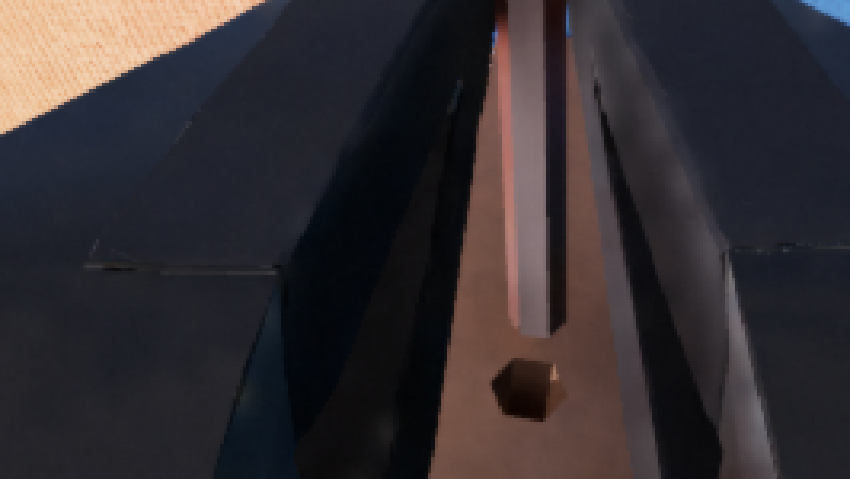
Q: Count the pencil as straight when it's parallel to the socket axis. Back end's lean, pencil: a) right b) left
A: b
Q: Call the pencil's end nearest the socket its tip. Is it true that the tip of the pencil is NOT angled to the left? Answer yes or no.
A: yes
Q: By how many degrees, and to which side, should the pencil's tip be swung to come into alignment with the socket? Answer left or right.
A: 5.3 degrees, left
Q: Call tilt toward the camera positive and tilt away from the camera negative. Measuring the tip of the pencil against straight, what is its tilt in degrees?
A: +5.9°
